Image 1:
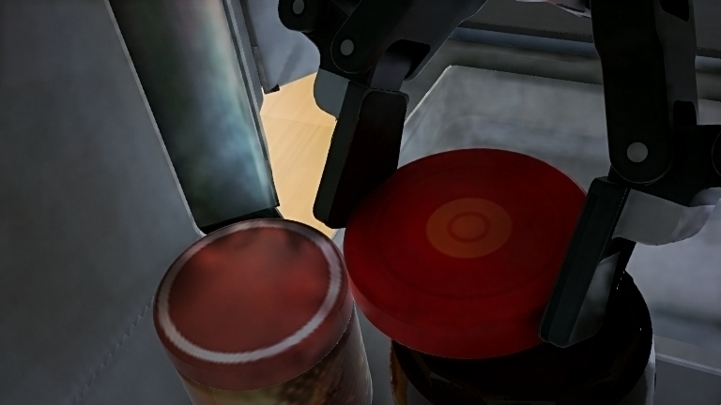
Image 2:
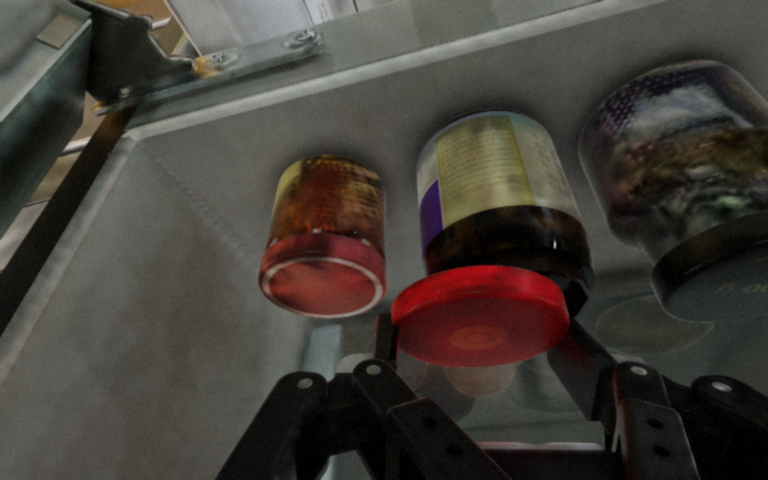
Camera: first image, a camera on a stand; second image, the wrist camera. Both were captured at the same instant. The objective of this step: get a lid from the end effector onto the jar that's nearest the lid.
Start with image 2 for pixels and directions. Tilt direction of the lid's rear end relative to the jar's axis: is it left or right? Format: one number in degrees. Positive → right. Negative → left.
-1
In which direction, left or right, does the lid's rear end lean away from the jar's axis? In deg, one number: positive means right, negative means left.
-1
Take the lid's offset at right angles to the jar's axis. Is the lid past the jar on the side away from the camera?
No
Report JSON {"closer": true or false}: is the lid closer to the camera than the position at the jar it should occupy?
{"closer": true}
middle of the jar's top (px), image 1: [517, 301]
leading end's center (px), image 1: [471, 257]
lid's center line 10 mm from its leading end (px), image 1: [468, 229]
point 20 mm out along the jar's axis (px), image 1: [517, 245]
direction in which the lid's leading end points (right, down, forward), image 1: [0.16, 0.73, 0.67]
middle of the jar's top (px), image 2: [513, 310]
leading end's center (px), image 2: [474, 311]
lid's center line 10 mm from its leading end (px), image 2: [477, 335]
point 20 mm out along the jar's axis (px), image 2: [524, 359]
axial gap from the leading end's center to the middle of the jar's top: 2.6 mm
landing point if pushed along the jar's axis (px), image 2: [473, 305]
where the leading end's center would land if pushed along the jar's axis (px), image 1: [472, 264]
